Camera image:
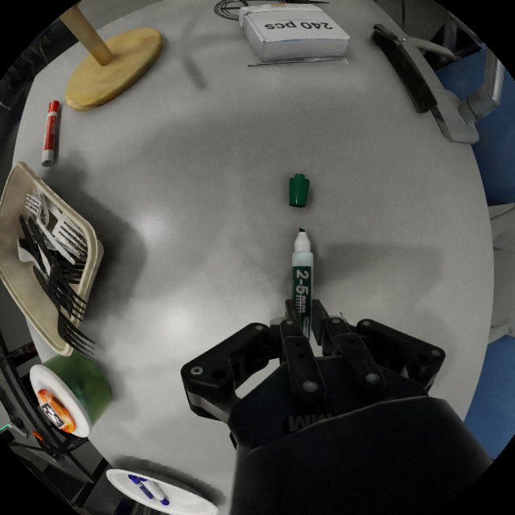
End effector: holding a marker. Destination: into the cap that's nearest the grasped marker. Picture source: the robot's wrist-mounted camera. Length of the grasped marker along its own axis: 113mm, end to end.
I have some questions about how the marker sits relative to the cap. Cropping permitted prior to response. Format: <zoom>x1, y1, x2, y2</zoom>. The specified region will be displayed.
<zoom>250, 170, 350, 270</zoom>
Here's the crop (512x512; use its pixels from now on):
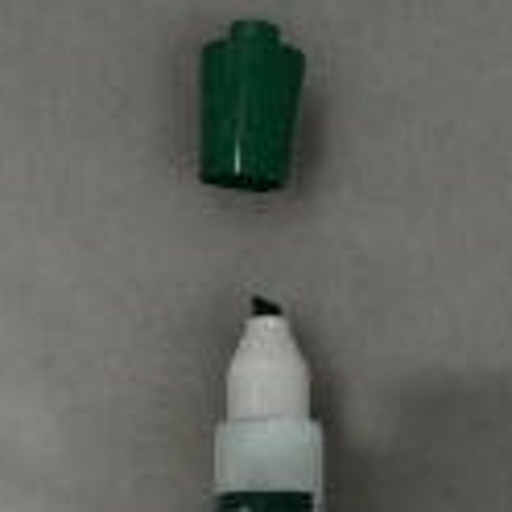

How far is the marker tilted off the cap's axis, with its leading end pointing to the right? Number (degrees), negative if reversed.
-6

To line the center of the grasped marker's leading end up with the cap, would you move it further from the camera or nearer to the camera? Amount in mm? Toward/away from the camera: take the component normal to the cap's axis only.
Hard to tell from this view: somewhere between 6.0 mm nearer and 9.0 mm further. A closer look or another angle would help.

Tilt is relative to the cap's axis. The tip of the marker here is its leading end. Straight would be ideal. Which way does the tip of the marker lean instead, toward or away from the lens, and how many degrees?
Away from the lens, 10°

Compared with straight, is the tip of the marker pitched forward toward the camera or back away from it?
The tip is pitched back away from the camera.

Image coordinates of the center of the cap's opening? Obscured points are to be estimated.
(243, 182)

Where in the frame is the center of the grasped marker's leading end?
(261, 294)

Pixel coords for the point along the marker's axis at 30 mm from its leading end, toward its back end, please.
(263, 474)

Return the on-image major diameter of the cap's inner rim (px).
79 px

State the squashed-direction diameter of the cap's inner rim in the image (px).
16 px

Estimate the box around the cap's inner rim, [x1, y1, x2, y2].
[204, 173, 283, 191]

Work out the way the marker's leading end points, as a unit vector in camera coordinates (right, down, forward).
[0.03, -0.99, 0.14]

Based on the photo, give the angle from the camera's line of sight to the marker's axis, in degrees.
74°

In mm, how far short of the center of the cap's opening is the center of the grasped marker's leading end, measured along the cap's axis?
19.0 mm

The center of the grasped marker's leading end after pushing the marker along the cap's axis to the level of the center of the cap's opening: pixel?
(270, 182)
